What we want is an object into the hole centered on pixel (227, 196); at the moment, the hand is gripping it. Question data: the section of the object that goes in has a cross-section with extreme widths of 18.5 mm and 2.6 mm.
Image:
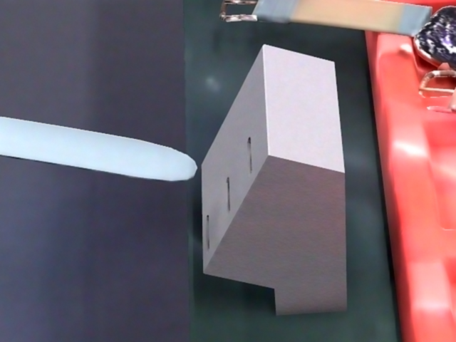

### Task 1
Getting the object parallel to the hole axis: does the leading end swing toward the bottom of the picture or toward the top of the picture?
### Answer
Down
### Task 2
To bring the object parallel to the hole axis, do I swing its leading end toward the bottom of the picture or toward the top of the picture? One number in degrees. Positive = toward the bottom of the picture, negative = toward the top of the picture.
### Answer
3.1
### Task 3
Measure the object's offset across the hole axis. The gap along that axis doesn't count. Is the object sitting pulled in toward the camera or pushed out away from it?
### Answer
Pushed out away from the camera, 7.4 mm.
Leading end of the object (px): (196, 169)
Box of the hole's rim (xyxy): [225, 177, 230, 216]
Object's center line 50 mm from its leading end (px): (73, 148)
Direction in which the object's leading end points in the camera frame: [0.96, 0.17, 0.22]
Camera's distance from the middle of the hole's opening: 65.8 cm
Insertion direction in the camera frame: [0.94, 0.22, 0.27]
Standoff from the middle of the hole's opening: 13.0 mm
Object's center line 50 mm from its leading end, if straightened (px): (75, 141)
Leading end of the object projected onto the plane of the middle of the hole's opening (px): (227, 176)
